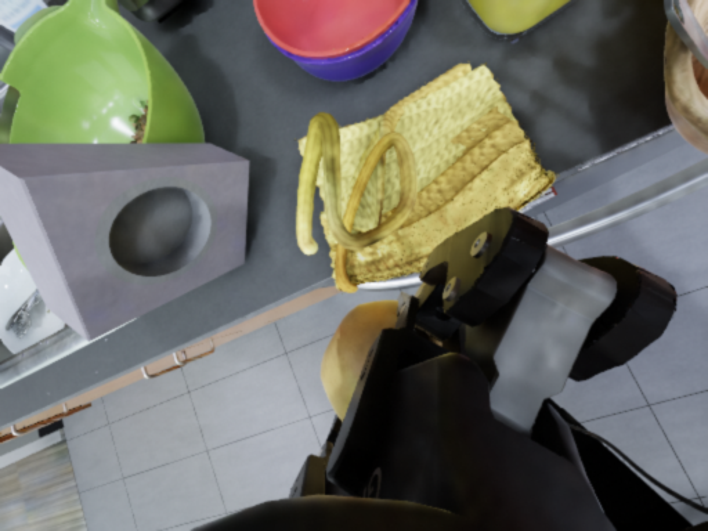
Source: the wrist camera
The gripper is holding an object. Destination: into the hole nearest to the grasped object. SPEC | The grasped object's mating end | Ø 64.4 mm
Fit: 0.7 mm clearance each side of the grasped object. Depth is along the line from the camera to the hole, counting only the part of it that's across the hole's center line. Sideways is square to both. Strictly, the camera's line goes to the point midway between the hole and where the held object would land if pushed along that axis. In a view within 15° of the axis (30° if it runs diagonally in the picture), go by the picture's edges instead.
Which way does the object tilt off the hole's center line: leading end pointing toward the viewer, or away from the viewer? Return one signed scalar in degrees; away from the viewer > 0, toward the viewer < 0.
-8

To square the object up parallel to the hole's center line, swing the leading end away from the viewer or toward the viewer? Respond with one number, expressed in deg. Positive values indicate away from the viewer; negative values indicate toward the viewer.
+8

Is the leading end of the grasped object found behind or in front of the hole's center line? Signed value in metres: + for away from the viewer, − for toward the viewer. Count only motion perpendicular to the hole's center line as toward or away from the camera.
-0.004

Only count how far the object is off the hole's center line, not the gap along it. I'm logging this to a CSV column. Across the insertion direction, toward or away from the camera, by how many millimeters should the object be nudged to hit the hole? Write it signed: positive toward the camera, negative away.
-4
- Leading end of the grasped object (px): [333, 336]
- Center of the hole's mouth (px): [168, 233]
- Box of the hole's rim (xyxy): [109, 187, 210, 276]
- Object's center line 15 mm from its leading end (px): [357, 349]
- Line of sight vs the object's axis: 88°
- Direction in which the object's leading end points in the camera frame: [-0.89, -0.45, 0.09]
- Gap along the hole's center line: 0.134 m
